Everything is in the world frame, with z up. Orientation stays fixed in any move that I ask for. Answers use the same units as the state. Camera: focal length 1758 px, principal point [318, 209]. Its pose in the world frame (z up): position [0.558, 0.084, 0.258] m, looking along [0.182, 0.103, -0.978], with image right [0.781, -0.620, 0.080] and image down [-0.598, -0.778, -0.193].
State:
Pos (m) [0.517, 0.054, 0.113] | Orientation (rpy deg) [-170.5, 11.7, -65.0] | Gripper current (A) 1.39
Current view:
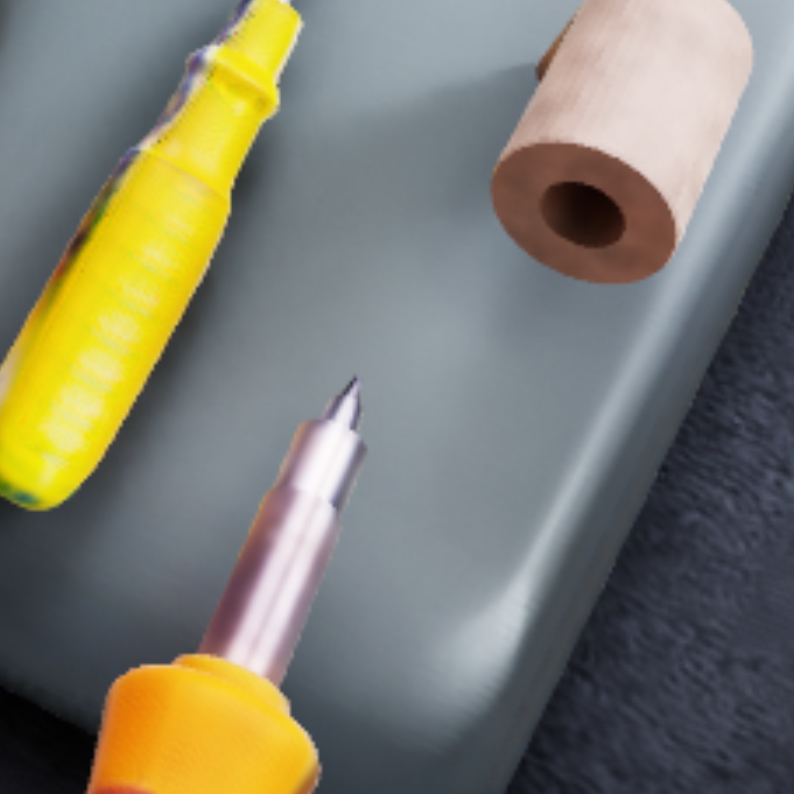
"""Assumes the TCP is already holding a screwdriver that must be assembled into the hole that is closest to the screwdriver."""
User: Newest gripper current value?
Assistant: 1.39 A

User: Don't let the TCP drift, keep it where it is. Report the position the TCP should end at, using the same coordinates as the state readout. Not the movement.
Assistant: [0.517, 0.054, 0.113]

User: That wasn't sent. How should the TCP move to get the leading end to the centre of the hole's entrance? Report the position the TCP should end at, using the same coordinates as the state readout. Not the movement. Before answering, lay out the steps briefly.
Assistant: Now at [0.517, 0.054, 0.113]
Move by [0.030, -0.001, -0.004]
x: 0.517 + 0.030 = 0.547
y: 0.054 - 0.001 = 0.053
z: 0.113 - 0.004 = 0.109
Answer: [0.547, 0.053, 0.109]
